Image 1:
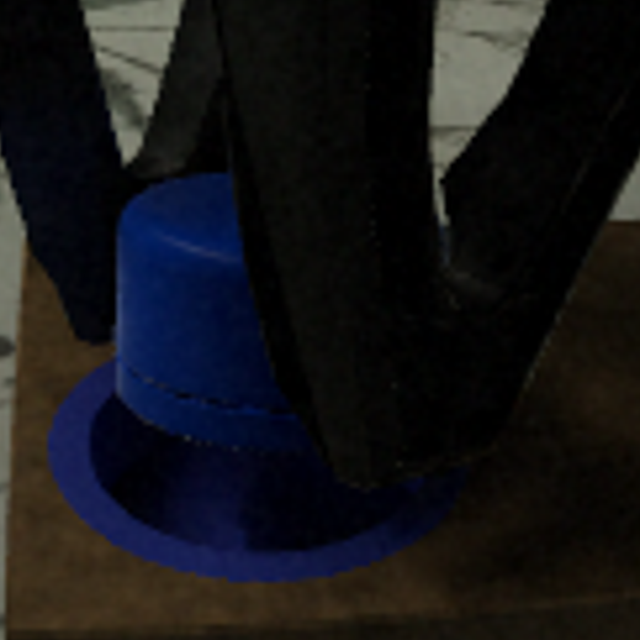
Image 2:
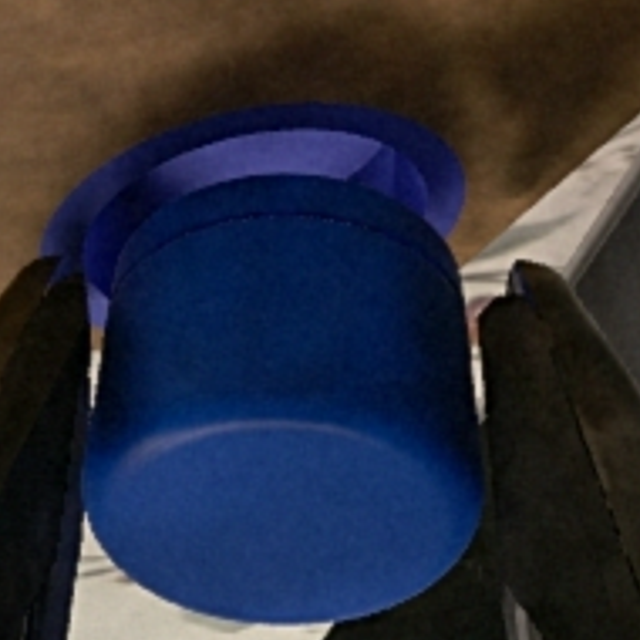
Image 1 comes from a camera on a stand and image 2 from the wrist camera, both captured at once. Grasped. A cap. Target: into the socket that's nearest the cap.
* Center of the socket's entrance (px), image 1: (258, 442)
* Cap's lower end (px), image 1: (281, 389)
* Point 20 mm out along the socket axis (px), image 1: (255, 262)
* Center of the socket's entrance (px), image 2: (259, 234)
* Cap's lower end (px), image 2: (287, 295)
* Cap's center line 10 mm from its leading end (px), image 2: (285, 417)
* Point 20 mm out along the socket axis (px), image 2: (295, 492)
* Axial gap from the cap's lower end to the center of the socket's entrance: 6.4 mm
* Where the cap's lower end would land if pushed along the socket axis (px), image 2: (276, 222)
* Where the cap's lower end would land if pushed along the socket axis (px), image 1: (282, 444)
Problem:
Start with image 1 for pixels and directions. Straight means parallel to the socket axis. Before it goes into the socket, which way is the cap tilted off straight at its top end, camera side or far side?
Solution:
Far side
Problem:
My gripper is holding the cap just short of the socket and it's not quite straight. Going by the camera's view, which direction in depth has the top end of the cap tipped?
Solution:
Away from the camera
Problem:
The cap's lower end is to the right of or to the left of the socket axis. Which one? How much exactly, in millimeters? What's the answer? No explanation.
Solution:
2.2 mm right
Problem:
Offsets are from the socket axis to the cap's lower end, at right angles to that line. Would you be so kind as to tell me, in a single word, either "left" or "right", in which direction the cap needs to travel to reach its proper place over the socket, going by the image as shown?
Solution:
left
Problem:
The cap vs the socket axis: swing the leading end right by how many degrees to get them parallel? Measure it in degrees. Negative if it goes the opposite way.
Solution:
+1
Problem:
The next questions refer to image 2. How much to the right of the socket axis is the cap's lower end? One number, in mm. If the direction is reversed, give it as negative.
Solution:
+1.7
